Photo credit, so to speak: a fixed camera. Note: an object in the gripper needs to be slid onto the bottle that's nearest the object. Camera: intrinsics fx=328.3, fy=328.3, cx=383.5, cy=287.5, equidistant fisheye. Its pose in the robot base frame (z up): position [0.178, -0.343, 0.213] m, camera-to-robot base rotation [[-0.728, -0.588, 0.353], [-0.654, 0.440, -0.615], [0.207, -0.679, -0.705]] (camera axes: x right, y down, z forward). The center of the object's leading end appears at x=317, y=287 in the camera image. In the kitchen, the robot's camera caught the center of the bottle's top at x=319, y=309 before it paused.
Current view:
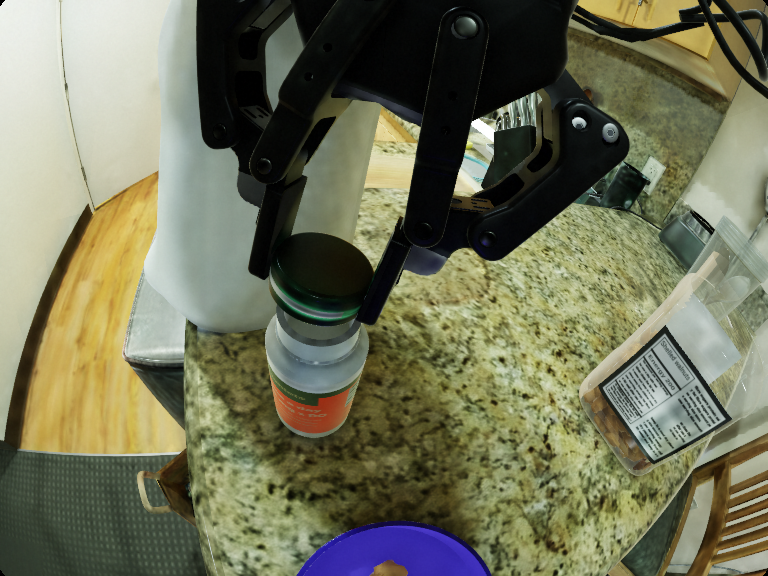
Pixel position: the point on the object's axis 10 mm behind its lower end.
x=323, y=269

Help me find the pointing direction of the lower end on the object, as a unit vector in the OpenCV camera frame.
[-0.36, 0.71, 0.61]

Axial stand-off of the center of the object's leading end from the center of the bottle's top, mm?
13.6 mm

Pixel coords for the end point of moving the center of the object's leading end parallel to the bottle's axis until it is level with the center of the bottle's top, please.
x=315, y=309

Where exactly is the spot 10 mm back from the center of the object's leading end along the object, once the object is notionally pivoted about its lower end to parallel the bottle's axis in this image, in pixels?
x=319, y=269

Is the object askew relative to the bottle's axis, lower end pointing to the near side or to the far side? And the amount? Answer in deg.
Near side, 4°

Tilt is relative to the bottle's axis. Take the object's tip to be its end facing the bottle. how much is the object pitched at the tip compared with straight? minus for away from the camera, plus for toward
+4°

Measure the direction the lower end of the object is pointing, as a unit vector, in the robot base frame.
[0.06, 0.17, -0.98]

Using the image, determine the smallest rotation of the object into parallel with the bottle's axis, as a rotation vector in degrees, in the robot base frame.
[-10, 4, 0]

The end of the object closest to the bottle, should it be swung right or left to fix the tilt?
It should be swung right.

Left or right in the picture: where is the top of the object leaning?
Right

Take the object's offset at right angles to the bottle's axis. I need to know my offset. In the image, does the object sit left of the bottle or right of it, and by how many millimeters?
Left of it, 1.8 mm

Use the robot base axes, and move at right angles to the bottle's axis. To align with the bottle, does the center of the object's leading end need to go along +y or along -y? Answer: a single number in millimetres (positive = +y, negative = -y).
-1.4

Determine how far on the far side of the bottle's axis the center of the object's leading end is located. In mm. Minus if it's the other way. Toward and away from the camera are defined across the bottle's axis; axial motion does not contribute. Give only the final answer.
-0.1

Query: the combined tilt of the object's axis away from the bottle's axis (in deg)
10°
